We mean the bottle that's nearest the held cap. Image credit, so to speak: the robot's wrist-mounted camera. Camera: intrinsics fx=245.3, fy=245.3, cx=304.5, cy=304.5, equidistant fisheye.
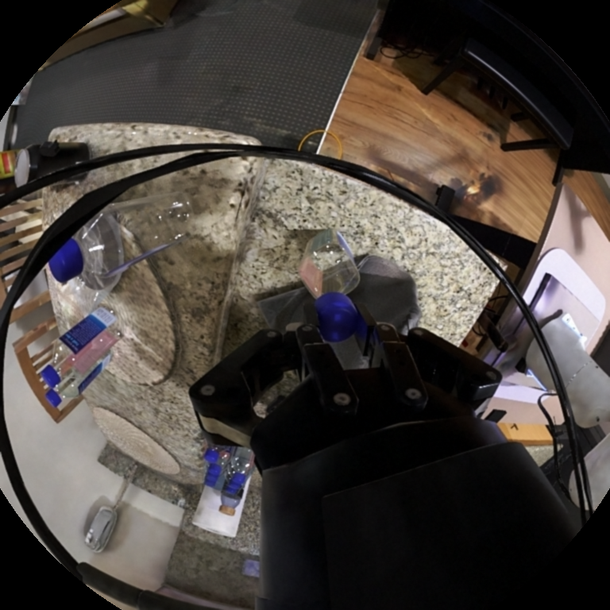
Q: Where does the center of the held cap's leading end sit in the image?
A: [332, 312]
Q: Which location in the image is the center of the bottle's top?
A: [329, 290]
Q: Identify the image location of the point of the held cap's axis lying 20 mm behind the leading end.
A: [337, 325]
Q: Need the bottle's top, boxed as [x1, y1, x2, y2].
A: [315, 278, 342, 302]
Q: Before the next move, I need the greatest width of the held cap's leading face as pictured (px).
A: 43 px
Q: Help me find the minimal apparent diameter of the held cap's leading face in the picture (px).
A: 38 px
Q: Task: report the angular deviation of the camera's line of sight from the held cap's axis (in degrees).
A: 28.1°
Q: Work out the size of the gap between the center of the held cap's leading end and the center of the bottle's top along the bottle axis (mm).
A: 62 mm
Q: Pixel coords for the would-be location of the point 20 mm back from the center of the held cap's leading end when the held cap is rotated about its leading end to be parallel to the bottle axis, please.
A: [332, 326]
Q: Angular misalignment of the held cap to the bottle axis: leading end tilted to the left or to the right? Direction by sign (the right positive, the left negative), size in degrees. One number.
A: -9.4
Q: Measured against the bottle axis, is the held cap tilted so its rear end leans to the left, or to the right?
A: Right
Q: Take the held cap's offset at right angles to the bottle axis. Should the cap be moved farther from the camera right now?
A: Yes
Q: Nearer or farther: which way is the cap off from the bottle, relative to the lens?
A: Nearer
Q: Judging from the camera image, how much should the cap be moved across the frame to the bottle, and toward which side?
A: 3 mm toward the left
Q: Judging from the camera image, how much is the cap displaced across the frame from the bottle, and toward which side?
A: 3 mm toward the right
